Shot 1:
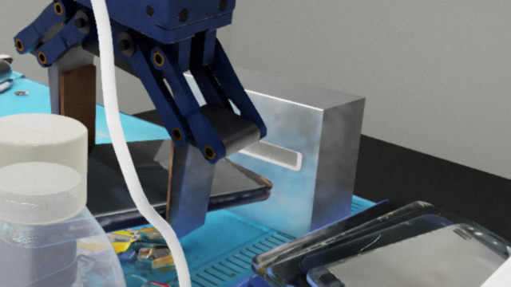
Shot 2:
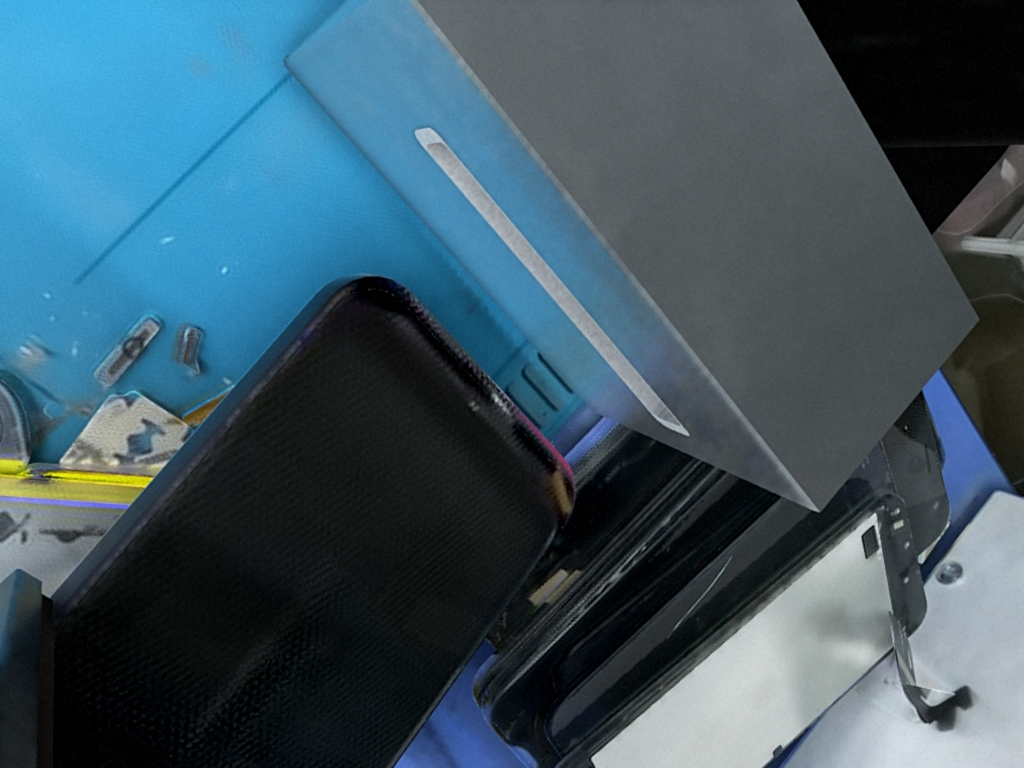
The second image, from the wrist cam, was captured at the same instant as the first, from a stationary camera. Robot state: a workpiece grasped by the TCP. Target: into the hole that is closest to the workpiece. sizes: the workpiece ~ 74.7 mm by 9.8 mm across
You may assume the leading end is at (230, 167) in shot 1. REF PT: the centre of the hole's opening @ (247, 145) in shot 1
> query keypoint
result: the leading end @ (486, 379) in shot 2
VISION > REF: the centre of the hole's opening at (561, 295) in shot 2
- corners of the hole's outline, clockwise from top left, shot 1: (202, 123), (297, 152), (296, 170), (201, 139)
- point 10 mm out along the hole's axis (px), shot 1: (237, 149)
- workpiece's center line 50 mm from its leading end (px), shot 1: (175, 174)
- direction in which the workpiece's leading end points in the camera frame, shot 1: [0.57, -0.05, 0.82]
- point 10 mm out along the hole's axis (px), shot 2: (526, 332)
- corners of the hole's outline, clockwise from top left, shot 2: (422, 144), (443, 141), (683, 427), (653, 415)
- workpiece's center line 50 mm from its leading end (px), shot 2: (324, 586)
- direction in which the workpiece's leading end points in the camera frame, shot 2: [0.59, -0.76, 0.28]
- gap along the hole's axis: 21 mm
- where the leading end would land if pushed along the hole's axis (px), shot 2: (554, 305)
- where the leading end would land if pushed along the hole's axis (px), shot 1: (251, 160)
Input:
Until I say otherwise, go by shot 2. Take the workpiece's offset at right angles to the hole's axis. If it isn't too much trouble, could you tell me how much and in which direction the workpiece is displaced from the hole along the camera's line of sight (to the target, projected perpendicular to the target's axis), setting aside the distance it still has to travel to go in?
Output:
9 mm away from the camera
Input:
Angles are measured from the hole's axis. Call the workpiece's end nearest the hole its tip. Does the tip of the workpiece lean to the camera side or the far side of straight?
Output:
It leans to the far side, by 7.6°.
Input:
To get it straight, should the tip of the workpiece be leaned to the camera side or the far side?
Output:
Lean it 7.6° to the camera side.
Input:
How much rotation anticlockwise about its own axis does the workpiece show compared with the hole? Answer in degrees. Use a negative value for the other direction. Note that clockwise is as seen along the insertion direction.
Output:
-8.2
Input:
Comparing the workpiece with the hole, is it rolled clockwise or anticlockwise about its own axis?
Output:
clockwise
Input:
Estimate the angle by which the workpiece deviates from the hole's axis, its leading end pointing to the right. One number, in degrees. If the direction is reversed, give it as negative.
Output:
-4.7
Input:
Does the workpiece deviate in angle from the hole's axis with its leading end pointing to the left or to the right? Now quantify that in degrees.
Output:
left, 4.7°
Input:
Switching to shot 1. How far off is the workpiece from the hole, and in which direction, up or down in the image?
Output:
9 mm down
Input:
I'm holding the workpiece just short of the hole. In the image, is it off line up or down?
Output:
down
